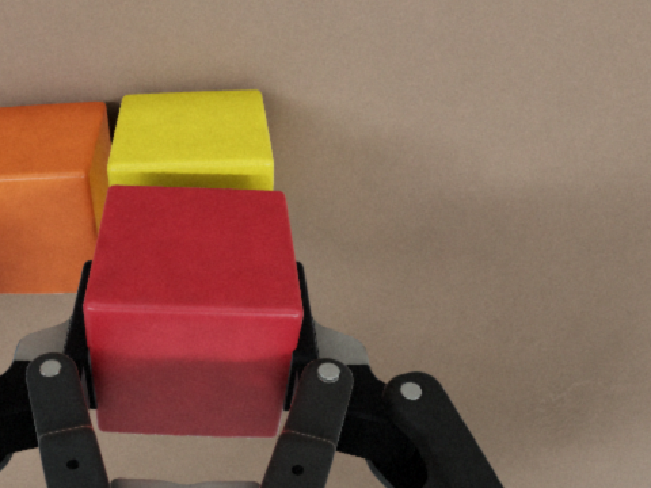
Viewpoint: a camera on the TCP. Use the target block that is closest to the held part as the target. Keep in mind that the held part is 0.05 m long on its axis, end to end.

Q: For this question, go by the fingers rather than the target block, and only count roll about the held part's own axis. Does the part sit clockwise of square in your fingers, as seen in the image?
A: Yes
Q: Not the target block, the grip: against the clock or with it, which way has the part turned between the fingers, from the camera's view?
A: with
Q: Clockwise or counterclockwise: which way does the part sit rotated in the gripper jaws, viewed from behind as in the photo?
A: Clockwise
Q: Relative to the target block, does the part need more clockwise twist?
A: No.
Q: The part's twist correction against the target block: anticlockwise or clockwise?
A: The twist correction is anticlockwise.
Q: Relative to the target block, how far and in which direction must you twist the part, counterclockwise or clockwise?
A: Twist it 4° counterclockwise.
